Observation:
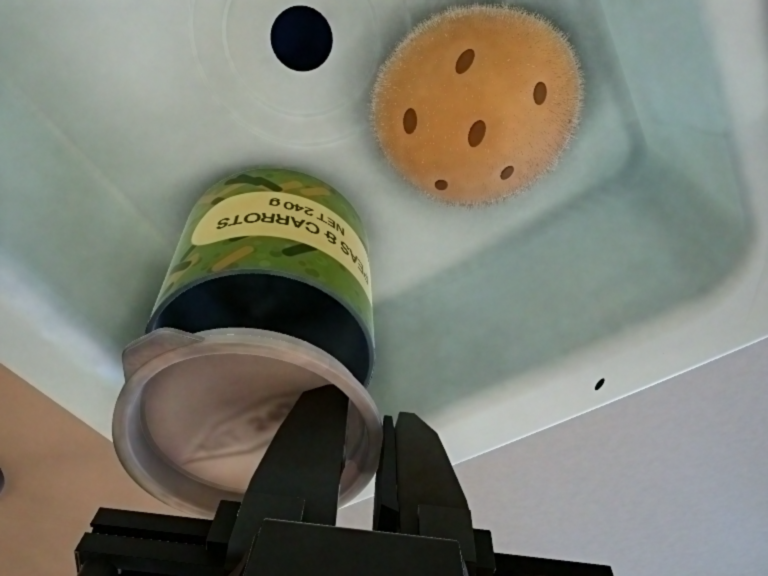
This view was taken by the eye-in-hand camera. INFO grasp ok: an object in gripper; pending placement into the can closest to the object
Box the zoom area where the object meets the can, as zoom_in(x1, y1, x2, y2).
zoom_in(110, 100, 520, 510)
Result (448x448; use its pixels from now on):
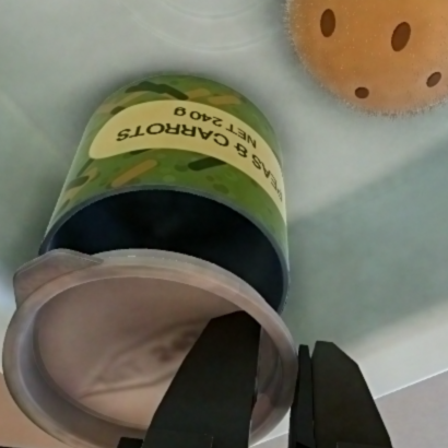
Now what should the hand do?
It's lined up and straight, so guide it straight in.
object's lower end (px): (158, 346)
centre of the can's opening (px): (165, 285)
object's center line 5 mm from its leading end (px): (155, 363)
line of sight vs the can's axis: 44.1 degrees
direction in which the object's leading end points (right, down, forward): [-0.04, -0.58, 0.82]
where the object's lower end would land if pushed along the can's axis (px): (167, 285)
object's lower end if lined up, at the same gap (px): (156, 346)
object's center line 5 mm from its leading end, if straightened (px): (155, 363)
